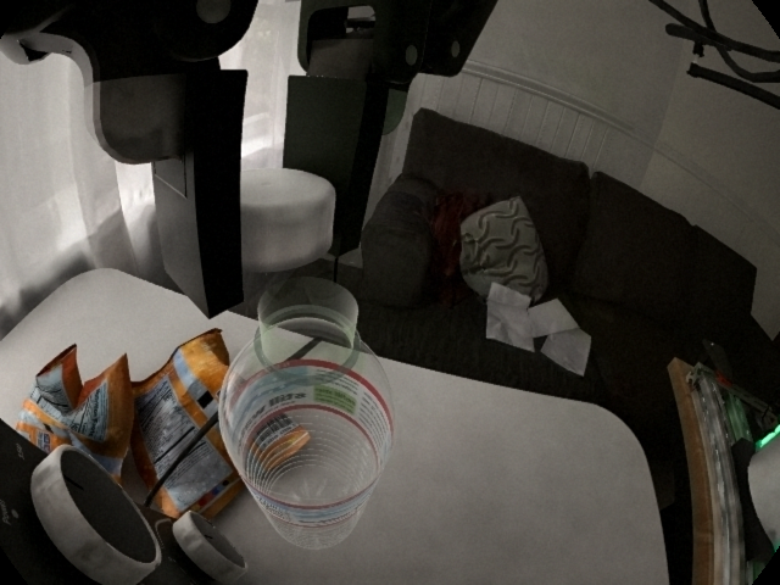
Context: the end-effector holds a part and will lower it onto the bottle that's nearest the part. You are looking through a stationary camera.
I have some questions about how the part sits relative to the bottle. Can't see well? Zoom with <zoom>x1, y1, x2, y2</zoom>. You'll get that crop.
<zoom>80, 180, 450, 550</zoom>
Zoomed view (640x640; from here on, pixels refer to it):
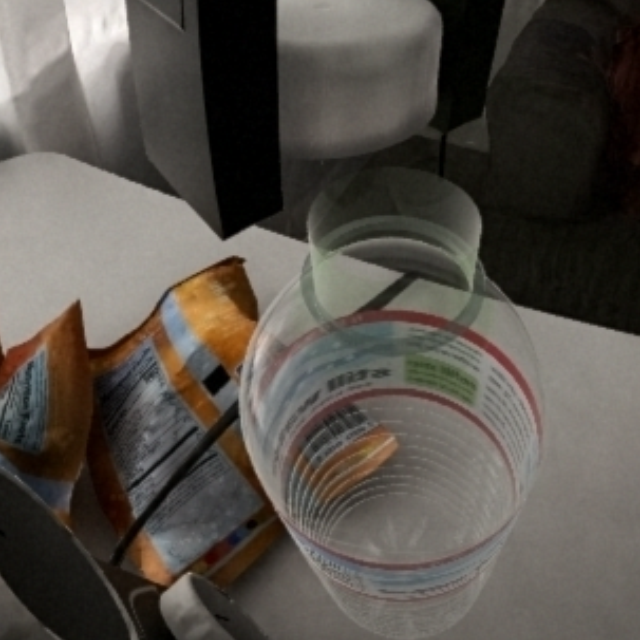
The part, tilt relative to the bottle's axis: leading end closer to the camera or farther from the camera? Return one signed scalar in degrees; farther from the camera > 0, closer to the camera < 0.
-1
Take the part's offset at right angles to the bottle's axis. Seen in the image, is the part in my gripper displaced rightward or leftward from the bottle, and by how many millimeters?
Leftward, 8.9 mm
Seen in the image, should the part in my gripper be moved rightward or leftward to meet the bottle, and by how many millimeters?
Rightward, 8.9 mm
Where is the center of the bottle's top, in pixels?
(393, 274)
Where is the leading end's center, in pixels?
(323, 96)
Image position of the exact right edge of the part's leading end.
(435, 97)
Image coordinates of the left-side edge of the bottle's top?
(299, 277)
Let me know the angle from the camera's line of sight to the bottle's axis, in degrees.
44
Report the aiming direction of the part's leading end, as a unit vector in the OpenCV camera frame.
[-0.17, 0.80, 0.57]
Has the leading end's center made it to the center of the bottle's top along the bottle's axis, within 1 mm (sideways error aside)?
No
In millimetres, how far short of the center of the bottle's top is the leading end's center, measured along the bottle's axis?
28.6 mm
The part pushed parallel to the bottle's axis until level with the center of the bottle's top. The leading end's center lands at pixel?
(333, 269)
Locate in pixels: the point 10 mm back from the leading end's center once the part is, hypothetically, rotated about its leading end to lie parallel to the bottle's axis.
(322, 16)
